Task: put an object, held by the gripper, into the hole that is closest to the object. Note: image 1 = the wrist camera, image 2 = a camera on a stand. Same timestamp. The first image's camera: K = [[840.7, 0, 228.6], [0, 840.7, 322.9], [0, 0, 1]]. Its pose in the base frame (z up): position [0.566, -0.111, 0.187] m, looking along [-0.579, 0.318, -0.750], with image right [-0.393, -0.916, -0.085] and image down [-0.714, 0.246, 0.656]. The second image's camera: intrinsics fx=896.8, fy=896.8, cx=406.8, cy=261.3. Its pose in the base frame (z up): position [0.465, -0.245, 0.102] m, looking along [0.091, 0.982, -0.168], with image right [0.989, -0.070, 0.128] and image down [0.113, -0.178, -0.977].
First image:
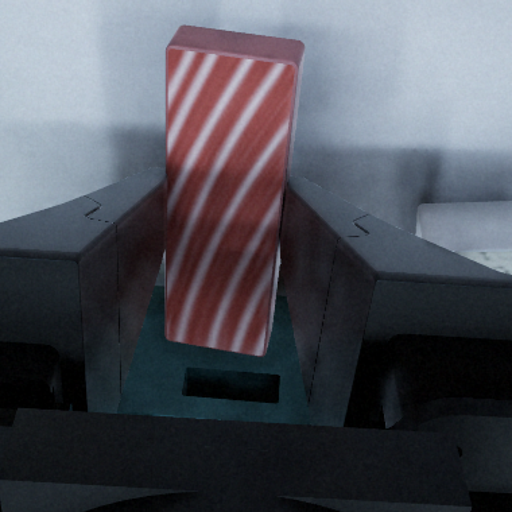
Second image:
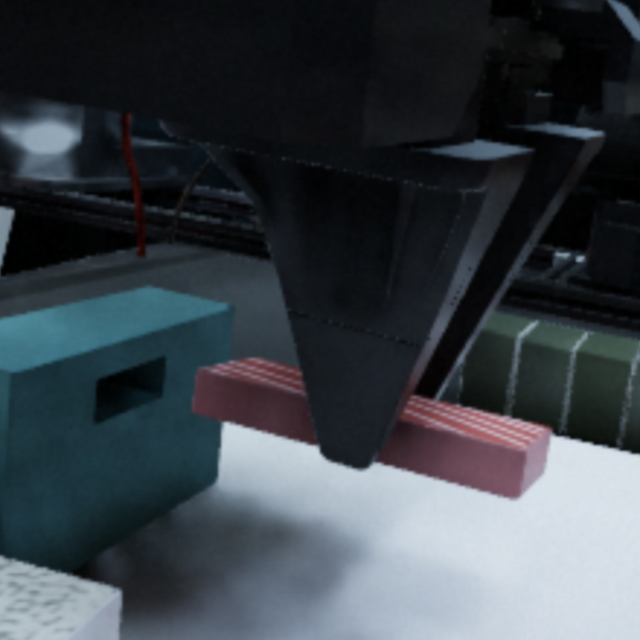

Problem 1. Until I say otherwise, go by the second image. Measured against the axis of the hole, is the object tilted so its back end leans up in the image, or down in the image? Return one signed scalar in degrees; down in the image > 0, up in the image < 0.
-0.3
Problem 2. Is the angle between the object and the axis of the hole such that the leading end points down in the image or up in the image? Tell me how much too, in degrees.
0.3° down
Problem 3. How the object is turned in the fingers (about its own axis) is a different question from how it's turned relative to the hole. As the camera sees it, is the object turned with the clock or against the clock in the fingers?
with
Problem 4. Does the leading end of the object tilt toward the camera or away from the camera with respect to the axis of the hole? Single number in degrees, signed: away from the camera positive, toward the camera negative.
1.4
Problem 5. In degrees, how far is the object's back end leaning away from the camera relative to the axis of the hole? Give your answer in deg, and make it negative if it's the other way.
-1.4
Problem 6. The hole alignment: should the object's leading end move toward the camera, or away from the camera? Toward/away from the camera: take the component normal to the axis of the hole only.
toward
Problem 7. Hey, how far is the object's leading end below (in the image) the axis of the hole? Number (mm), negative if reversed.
-6.6
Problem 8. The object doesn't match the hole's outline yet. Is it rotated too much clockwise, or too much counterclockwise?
It's rotated too much clockwise.
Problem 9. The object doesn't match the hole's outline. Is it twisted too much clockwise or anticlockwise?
clockwise
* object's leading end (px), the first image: (218, 336)
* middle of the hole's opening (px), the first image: (231, 385)
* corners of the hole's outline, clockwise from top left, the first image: (186, 366), (280, 374), (278, 403), (181, 395)
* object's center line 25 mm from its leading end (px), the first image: (223, 255)
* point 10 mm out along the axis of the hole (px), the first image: (232, 358)
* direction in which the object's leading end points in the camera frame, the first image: [-0.05, 0.74, 0.67]
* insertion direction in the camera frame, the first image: [-0.03, 0.75, 0.66]
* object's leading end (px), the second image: (223, 383)
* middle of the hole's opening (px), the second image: (131, 388)
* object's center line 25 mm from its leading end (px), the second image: (318, 407)
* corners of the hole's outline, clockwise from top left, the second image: (96, 379), (166, 355), (162, 396), (93, 425)
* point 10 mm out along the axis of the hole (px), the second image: (166, 398)
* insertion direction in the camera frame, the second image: [-0.93, -0.18, 0.34]
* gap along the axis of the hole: 22.5 mm
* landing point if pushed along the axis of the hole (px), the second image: (143, 362)
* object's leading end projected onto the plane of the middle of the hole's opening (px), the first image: (216, 399)
